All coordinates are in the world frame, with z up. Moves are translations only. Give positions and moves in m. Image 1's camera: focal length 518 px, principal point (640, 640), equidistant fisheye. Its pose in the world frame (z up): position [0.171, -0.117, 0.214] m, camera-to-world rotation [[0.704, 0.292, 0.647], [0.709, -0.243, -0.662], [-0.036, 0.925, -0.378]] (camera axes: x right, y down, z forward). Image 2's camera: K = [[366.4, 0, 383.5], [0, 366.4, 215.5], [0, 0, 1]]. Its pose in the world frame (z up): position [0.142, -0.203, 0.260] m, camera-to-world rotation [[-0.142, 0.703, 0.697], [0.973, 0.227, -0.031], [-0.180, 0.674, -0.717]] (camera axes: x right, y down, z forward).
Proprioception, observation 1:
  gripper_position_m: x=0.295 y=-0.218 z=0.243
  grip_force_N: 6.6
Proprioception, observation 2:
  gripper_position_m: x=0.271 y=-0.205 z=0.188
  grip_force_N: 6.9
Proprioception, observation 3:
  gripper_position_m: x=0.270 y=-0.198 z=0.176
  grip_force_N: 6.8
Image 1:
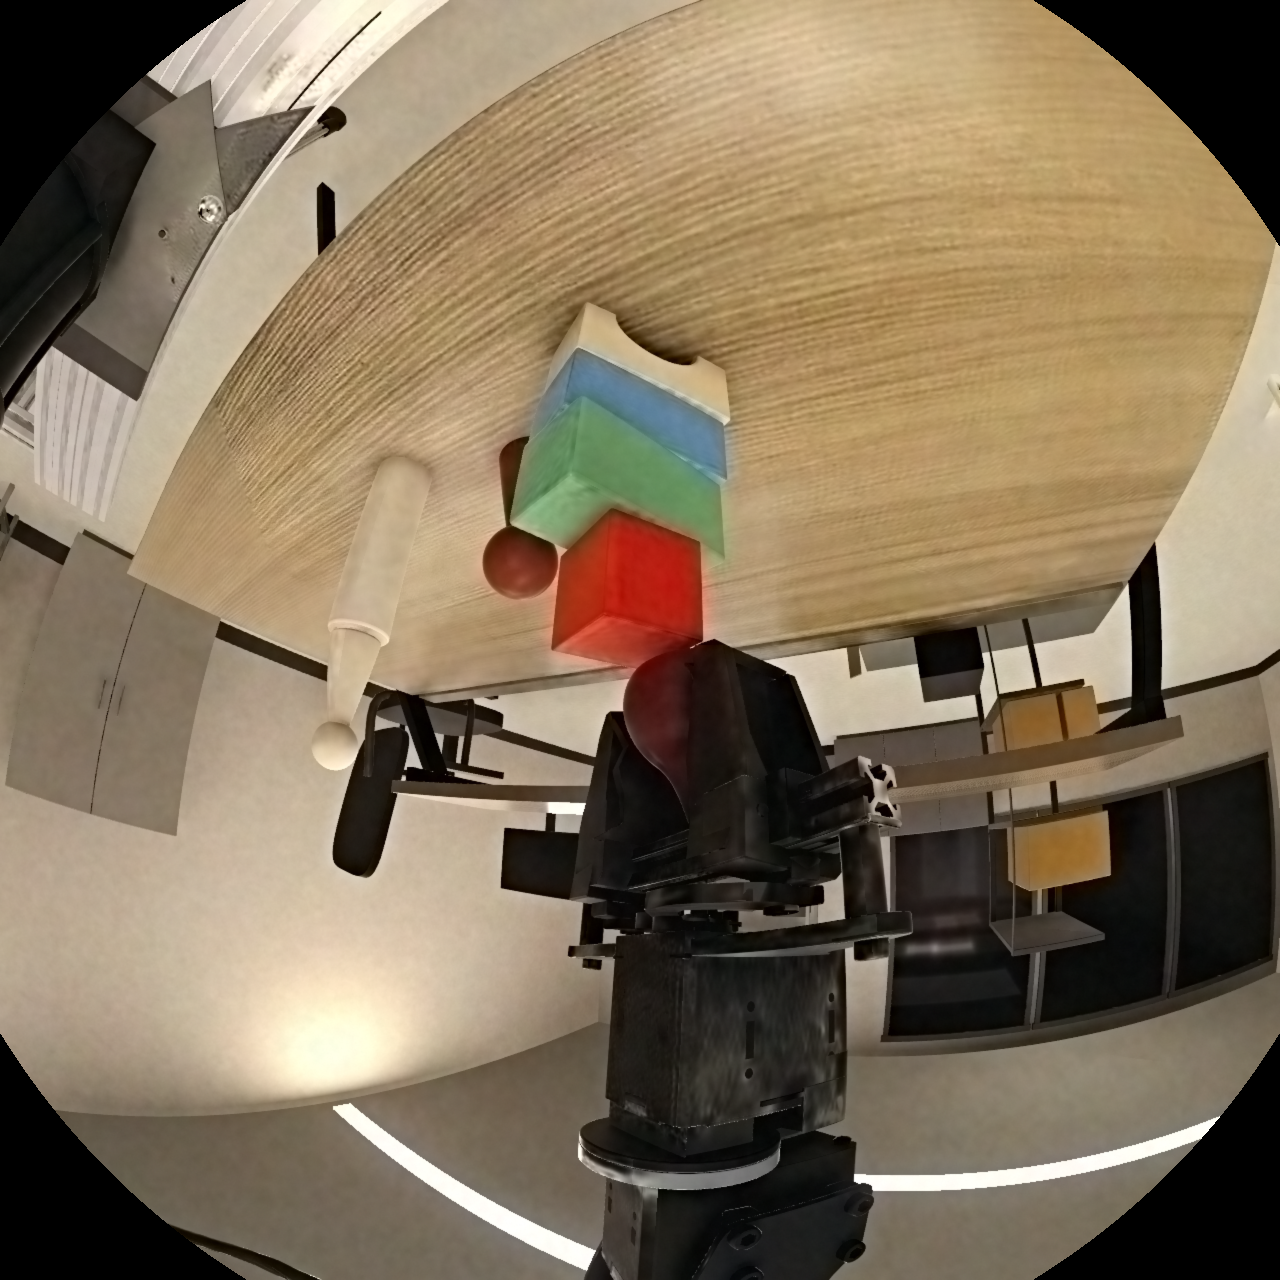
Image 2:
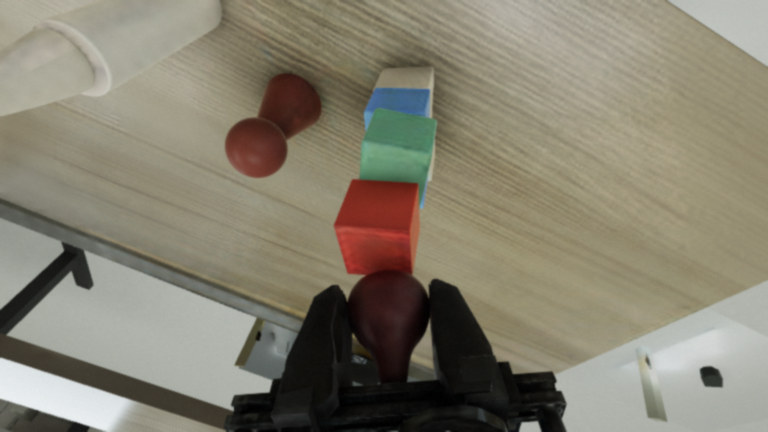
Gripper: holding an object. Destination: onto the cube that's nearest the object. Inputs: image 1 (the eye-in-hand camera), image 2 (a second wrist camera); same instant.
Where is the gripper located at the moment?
x=0.270 y=-0.198 z=0.176
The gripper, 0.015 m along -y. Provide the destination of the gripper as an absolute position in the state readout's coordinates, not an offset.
x=0.270 y=-0.213 z=0.176
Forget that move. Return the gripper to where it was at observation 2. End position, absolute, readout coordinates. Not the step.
x=0.271 y=-0.205 z=0.188
